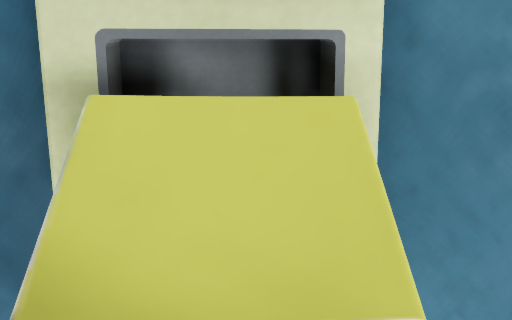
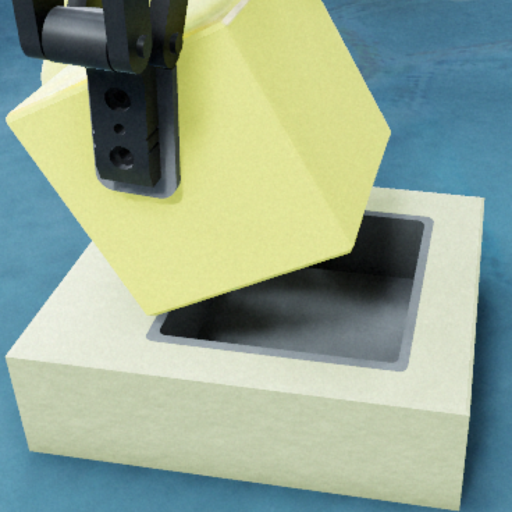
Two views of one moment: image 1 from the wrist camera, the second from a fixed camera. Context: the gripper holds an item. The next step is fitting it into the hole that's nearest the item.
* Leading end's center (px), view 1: (223, 187)
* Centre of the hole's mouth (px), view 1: (224, 149)
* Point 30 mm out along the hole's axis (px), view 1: (226, 172)
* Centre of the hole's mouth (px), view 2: (303, 272)
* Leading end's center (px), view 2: (279, 220)
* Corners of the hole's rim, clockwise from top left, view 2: (229, 201), (425, 221), (400, 364), (155, 334)
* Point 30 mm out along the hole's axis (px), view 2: (301, 194)
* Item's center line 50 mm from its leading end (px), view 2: (198, 85)
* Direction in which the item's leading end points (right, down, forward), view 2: [0.43, 0.82, 0.37]
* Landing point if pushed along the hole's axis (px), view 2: (281, 268)
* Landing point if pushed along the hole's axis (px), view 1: (222, 171)

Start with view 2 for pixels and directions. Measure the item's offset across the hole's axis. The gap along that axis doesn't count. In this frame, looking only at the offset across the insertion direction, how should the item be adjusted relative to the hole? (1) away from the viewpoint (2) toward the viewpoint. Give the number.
2

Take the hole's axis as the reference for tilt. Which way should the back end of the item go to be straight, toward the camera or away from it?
Toward the camera, by 9°.

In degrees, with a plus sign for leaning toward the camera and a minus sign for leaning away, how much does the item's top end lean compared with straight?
-9°

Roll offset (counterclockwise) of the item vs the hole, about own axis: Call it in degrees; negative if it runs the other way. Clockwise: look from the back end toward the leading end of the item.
0

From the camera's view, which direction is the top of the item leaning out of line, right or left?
Left

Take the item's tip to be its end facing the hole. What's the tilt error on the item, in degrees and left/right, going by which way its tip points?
26° right

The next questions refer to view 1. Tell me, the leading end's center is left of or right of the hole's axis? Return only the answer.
Left

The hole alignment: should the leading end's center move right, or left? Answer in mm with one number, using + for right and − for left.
0.7

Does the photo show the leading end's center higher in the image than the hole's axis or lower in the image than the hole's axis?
Lower

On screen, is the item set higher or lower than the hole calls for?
lower
